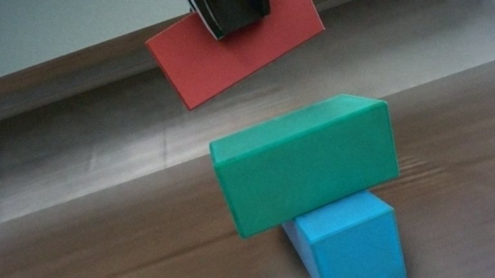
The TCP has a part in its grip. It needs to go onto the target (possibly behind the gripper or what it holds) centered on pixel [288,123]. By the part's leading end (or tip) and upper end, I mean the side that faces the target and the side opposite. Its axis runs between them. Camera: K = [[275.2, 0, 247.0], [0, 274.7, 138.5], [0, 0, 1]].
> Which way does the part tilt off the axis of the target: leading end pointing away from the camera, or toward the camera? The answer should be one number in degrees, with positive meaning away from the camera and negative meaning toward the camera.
1
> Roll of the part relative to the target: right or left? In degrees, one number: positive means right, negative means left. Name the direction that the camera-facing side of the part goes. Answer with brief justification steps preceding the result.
Across its leading end, its midline runs from [191, 107] to [312, 34]
Matched to the target, that would run from [191, 107] to [310, 35]
So it's rolled about 3° left
Final answer: -3
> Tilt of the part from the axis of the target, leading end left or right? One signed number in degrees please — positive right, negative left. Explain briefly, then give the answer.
Leading end at [251, 71]
10 mm back along its center line: [239, 49]
If it were straight, that would be at [244, 47]
The difference has a component of 4.9 px left
At about 2.38 px/mm, that's 4.9 / 2.38 = 2.1 mm
Its upper end leans asin(2.1 / 10) = 12° that way, so its leading end points right
Final answer: 12
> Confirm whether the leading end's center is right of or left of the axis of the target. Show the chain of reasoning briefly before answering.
Leading end at [251, 71], target at [288, 123]
Gap along the axis ≈ 20.2 mm
Pushed straight on, it lands at [265, 114]
Its miss has a component of 19.5 px left
Scale that way ≈ 2.47 px/mm
Offset = 19.5 / 2.47 = 7.9 mm
Final answer: Left
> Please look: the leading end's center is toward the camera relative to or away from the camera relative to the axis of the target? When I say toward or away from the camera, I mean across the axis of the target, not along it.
Away
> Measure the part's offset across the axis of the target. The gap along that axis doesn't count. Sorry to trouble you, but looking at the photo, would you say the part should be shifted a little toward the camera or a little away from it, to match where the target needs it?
toward
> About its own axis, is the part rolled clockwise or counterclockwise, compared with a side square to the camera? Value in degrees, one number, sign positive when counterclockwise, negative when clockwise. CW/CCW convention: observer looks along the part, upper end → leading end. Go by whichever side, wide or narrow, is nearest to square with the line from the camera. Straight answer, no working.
7
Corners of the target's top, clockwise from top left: [207, 142], [342, 92], [390, 99], [211, 166]
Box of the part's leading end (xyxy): [188, 29, 325, 111]
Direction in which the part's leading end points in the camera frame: [0.50, 0.82, 0.27]
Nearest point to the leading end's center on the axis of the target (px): [272, 69]
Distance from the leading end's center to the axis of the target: 26.0 mm
